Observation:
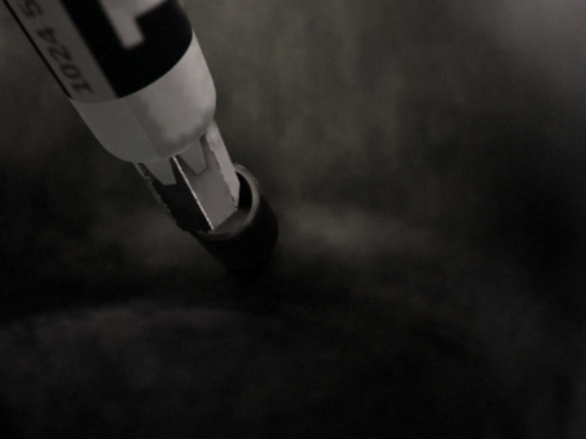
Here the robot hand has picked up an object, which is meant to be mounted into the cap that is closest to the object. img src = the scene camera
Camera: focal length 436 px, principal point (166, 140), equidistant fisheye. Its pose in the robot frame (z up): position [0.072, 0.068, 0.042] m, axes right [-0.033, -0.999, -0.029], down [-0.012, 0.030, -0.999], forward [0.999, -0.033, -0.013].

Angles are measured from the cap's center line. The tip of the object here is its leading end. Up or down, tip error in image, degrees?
Down 16°

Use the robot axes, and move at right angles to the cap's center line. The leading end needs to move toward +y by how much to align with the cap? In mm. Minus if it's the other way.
0

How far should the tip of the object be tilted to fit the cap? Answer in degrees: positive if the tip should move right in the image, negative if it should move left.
-2°

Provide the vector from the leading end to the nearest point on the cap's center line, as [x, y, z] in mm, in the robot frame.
[1.3, -0.4, 2.8]

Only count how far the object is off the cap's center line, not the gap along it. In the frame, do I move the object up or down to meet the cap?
up

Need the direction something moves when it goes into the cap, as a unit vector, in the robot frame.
[0.83, -0.34, -0.45]

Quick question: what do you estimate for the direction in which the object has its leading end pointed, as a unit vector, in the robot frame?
[0.65, -0.36, -0.67]
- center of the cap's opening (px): (217, 200)
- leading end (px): (202, 198)
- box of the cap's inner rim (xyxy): [184, 167, 252, 234]
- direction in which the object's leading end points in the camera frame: [0.36, 0.65, 0.67]
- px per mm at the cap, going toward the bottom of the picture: 5.0

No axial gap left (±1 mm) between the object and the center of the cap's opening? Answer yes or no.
no
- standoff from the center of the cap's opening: 10 mm
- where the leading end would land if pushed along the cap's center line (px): (216, 215)
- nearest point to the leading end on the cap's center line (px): (203, 181)
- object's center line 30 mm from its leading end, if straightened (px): (128, 109)
